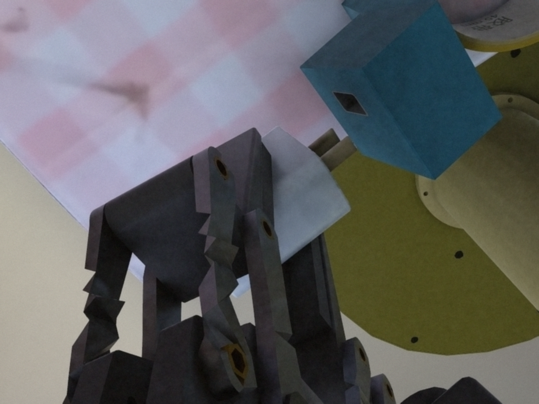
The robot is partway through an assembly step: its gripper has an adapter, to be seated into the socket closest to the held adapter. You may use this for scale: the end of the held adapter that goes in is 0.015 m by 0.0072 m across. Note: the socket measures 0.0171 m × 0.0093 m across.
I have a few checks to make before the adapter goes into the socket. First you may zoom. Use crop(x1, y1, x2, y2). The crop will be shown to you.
crop(250, 10, 470, 230)
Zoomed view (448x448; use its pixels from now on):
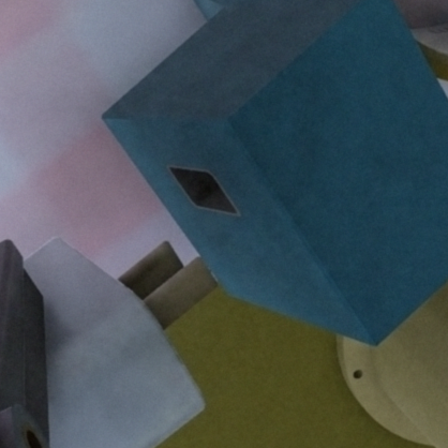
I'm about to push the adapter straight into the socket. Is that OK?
No. Tilt the adapter's tail end 5° down in the image, pivoting on its leading end. Roll it 5° counterclockwise, as seen from its tail end. Move the adapter 8.4 mm up in the image. Then slide it straight in.
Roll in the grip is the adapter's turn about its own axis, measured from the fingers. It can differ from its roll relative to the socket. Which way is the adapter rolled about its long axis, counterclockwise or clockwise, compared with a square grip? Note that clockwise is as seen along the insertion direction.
Counterclockwise
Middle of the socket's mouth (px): [202, 189]
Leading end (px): [193, 261]
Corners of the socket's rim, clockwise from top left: [167, 166], [210, 172], [238, 214], [195, 205]
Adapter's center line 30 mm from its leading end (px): [58, 362]
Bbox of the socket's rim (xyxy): [167, 166, 238, 214]
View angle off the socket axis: 73°
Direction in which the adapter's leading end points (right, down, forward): [0.80, -0.60, 0.04]
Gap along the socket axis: 9.8 mm
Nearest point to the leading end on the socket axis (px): [162, 225]
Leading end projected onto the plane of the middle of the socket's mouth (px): [233, 224]
